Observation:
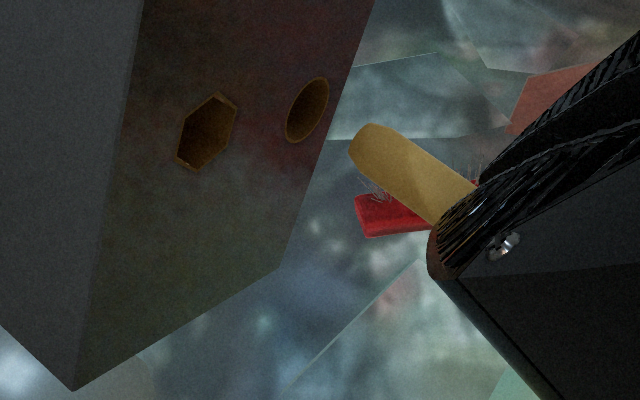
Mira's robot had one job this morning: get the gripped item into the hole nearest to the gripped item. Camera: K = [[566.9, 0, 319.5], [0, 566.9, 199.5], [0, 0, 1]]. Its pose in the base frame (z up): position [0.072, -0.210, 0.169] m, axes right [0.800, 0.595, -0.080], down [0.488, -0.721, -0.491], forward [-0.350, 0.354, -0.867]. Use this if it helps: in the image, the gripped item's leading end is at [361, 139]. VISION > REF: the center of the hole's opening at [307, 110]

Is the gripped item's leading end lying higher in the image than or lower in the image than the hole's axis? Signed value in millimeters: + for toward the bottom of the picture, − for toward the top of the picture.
0.0
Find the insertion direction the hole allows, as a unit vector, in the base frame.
[-1.00, 0.00, 0.00]
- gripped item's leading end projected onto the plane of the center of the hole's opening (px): [307, 110]
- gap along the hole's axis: 16.7 mm
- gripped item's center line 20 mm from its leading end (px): [427, 186]
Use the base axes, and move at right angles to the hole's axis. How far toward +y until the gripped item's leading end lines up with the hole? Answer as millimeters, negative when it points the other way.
0.1
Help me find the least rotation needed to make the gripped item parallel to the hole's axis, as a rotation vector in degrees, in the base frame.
[0, -1, 7]
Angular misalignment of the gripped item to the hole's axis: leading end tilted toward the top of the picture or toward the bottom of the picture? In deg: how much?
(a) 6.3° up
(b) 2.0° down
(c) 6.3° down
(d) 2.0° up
a
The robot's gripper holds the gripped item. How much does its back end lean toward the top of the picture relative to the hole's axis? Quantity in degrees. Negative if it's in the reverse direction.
-6.3
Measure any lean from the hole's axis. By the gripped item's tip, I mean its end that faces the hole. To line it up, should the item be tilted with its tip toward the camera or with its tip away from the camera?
Tilt it 2.2° with its tip toward the camera.
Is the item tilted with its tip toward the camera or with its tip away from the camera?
It's tilted 2.2° with its tip away from the camera.
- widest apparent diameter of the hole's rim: 67 px
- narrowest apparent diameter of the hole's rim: 30 px
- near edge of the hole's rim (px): [293, 103]
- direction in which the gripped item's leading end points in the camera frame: [-0.73, -0.58, 0.37]
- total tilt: 6.7°
